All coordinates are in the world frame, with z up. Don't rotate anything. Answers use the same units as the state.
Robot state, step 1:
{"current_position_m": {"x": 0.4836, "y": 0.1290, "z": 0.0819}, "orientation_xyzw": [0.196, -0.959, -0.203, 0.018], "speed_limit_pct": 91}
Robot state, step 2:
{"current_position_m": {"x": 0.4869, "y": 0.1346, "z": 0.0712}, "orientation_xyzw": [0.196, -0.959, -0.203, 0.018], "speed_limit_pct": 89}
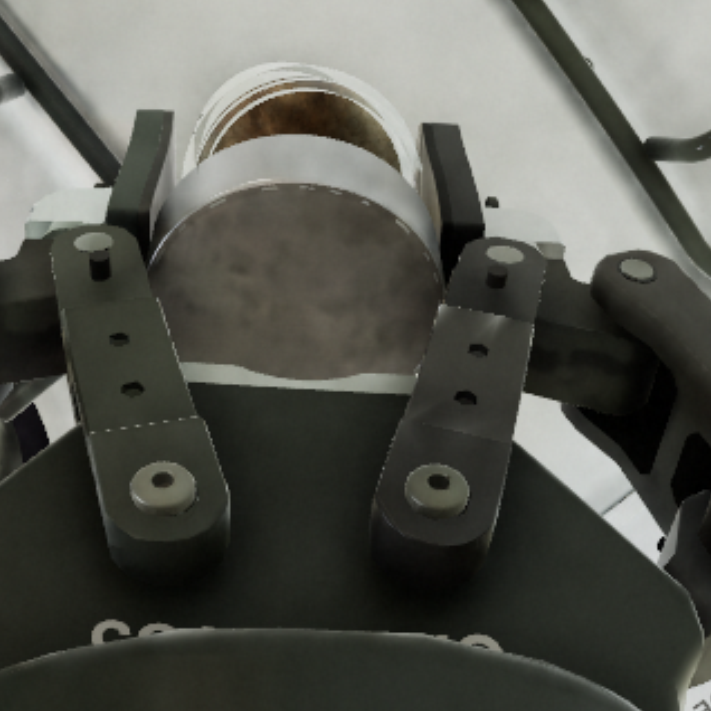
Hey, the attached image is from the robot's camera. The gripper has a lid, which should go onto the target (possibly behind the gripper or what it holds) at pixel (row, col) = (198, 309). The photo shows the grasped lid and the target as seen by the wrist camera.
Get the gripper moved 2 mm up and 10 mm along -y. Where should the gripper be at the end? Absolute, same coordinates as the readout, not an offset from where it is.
{"x": 0.4869, "y": 0.1246, "z": 0.0732}
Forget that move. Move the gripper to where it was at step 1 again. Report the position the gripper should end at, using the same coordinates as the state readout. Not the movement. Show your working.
Now at {"x": 0.4869, "y": 0.1346, "z": 0.0712}
Move by {"x": -0.0033, "y": -0.0056, "z": 0.0107}
x: 0.4869 - 0.0033 = 0.4836
y: 0.1346 - 0.0056 = 0.1290
z: 0.0712 + 0.0107 = 0.0819
So: {"x": 0.4836, "y": 0.1290, "z": 0.0819}
